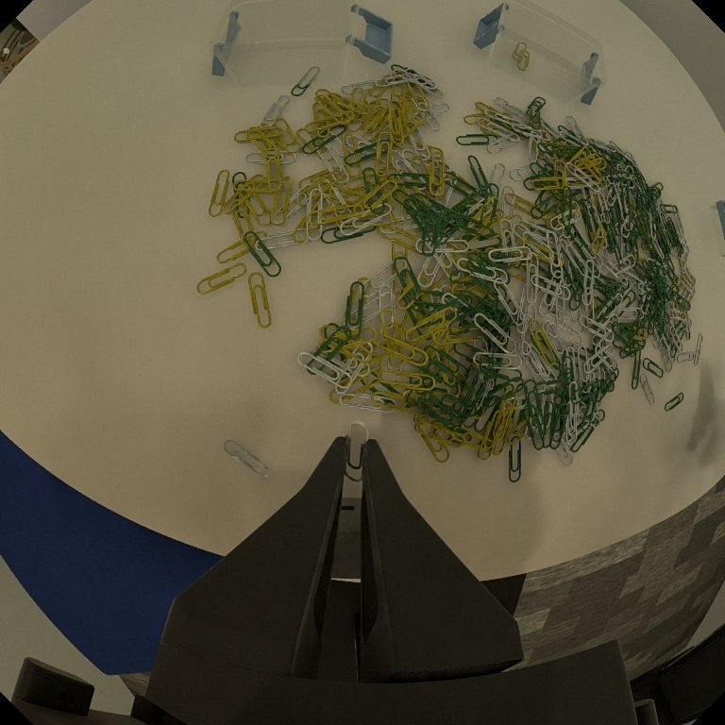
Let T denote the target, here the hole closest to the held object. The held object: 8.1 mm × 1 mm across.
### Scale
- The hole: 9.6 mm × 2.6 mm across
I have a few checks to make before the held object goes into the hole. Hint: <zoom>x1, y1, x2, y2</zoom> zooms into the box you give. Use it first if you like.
<zoom>280, 390, 450, 560</zoom>
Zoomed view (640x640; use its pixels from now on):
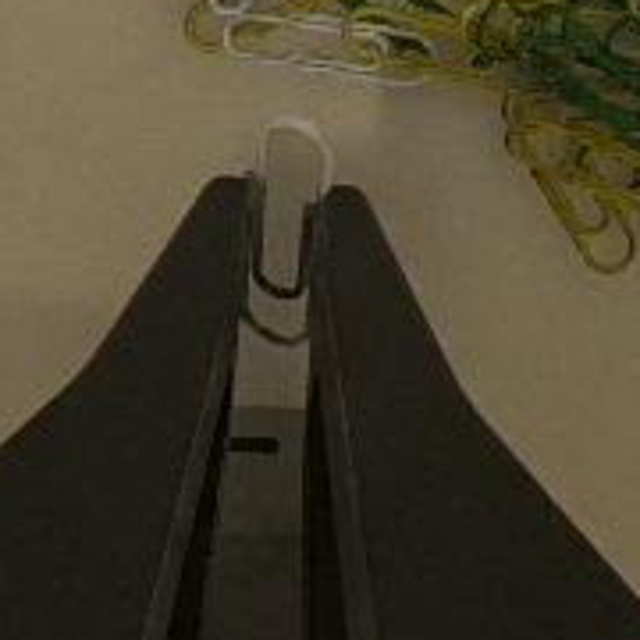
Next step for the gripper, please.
Tilt the held object's back end 10° farther from the camera, pivoting on its leading end. Twist it 25° counterclockwise, as seen from its back end. Shift the held object 3.1 mm left and 8.2 mm farther from the camera. Then guide it straight in.
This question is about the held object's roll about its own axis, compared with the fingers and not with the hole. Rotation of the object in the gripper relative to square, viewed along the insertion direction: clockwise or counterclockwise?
Clockwise
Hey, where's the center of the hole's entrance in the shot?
(236, 444)
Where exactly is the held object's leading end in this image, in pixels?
(273, 342)
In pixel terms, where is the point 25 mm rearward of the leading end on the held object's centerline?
(288, 152)
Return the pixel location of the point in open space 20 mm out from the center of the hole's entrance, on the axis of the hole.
(244, 310)
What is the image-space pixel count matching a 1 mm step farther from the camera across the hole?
6.3
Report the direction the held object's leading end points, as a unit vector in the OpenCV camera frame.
[-0.07, 0.85, 0.52]
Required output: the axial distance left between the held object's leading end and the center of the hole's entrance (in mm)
23.1 mm
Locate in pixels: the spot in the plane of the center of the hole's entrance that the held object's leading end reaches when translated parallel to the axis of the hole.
(261, 499)
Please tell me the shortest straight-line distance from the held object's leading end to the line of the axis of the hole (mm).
8.8 mm
